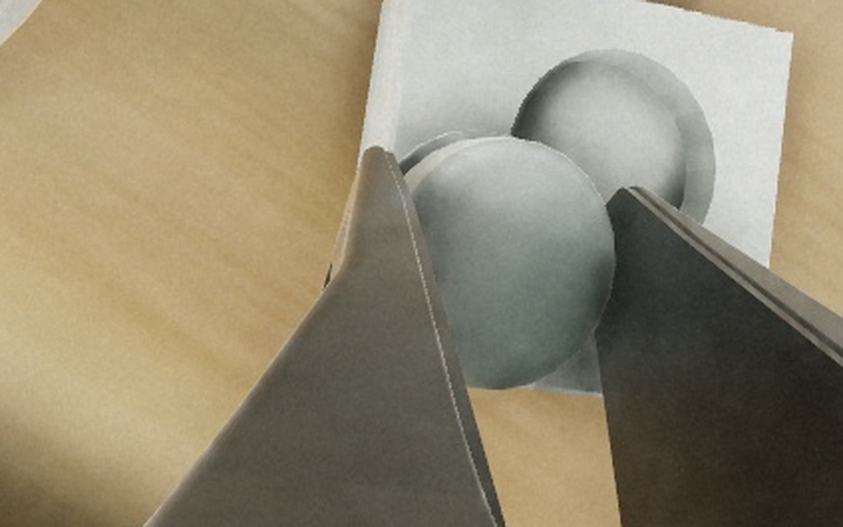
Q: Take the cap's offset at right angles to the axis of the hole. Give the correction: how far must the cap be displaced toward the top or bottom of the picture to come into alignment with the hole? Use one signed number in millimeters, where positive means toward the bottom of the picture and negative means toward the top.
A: -9 mm

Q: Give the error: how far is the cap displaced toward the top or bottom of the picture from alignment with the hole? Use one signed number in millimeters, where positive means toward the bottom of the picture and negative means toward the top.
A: +9 mm

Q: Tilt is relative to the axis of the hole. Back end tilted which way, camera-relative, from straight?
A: Away from the camera.

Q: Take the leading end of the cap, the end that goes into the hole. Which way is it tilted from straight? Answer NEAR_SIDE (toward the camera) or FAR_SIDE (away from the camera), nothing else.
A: NEAR_SIDE

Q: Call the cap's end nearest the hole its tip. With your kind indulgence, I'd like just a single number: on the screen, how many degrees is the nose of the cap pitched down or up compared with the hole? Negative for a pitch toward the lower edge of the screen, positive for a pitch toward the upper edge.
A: +8°

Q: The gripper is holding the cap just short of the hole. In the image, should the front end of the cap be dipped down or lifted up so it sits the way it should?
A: down

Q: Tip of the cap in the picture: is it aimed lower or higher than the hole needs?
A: higher

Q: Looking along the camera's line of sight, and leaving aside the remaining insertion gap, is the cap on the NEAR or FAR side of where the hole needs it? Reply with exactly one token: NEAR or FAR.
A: NEAR
